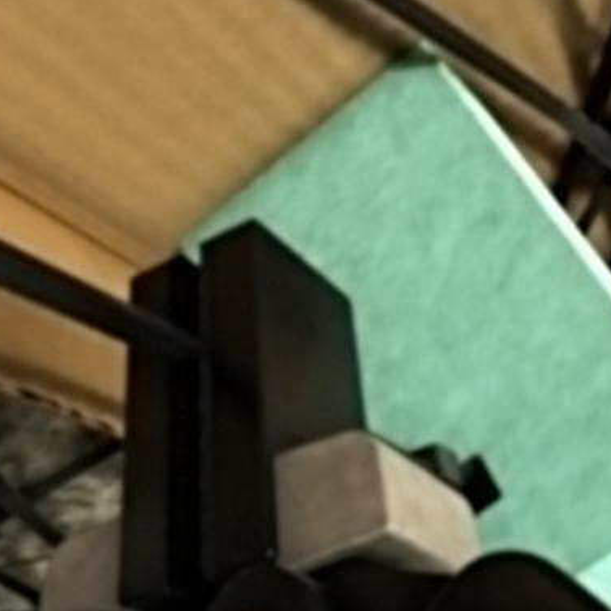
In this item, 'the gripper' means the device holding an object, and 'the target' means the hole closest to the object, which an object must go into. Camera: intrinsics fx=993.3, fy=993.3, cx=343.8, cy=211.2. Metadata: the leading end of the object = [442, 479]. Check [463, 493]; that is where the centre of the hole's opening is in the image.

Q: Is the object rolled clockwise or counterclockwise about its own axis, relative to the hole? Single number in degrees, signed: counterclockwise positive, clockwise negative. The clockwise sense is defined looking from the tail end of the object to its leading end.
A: -16
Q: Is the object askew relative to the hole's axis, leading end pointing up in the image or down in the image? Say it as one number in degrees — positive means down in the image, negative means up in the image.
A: 3
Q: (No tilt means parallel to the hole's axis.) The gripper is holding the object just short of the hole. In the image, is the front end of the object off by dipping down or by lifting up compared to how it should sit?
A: down
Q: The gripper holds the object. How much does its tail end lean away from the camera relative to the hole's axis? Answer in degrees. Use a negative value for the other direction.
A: 3
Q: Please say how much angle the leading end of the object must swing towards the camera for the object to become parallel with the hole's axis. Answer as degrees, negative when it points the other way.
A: -3
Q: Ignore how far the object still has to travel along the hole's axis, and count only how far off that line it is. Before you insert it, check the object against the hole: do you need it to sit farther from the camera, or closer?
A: Closer
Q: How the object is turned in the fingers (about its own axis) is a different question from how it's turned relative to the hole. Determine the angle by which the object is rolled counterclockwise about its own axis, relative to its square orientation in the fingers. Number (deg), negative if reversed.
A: 0
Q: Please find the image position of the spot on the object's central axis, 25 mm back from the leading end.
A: [351, 430]
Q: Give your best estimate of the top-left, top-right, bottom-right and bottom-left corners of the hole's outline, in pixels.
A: [426, 490], [477, 453], [501, 496], [448, 533]
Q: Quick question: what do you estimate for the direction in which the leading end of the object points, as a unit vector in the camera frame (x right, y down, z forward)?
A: [0.53, 0.44, 0.72]
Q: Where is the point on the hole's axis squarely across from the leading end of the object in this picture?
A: [461, 492]
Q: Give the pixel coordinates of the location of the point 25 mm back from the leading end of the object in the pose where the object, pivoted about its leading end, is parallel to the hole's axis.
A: [354, 441]
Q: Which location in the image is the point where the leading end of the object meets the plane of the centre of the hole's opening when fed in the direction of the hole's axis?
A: [444, 480]
